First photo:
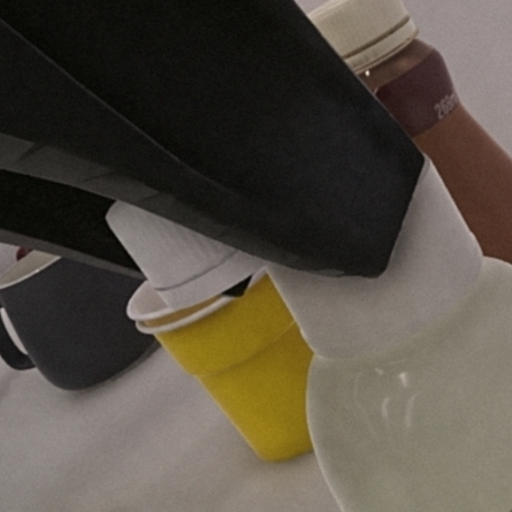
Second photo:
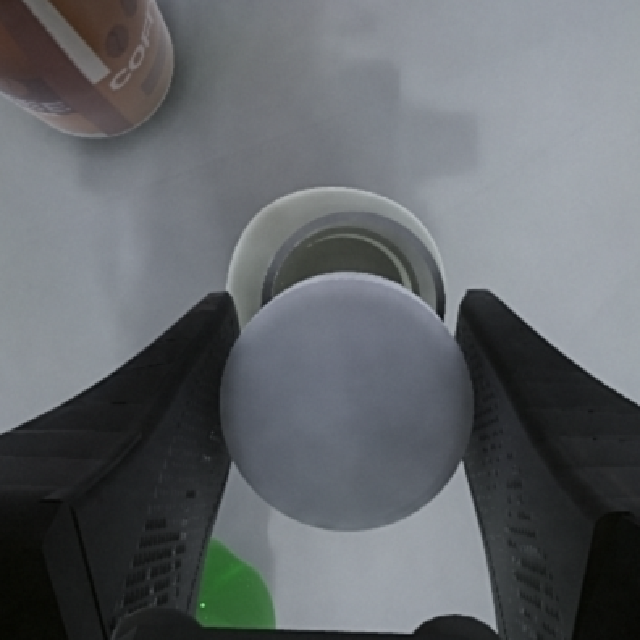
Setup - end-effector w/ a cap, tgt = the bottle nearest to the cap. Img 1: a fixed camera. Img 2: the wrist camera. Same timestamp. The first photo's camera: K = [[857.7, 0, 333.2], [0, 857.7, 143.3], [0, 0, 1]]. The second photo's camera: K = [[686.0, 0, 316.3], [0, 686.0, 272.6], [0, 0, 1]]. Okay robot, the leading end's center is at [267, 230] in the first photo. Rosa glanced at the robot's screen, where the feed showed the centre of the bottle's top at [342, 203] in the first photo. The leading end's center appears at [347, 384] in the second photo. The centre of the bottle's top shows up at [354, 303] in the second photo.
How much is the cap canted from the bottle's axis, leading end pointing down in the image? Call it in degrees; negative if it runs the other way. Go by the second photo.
-3

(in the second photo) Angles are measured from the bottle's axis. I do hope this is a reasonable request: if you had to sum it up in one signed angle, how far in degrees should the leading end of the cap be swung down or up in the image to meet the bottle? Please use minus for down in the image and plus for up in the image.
-3°

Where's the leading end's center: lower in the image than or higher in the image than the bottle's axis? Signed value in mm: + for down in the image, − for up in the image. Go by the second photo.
+13.8

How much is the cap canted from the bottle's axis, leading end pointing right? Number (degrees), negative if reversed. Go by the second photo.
+6

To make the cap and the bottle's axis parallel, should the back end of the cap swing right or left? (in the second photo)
right
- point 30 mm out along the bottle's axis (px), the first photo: [253, 48]
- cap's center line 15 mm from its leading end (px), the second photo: [345, 404]
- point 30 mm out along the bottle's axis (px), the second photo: [377, 312]
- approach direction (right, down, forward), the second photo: [-0.05, 0.01, 1.00]
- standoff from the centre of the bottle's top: 4.1 mm
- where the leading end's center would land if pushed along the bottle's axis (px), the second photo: [345, 380]
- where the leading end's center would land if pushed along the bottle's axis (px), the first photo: [279, 251]

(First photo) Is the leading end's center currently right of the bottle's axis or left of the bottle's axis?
left
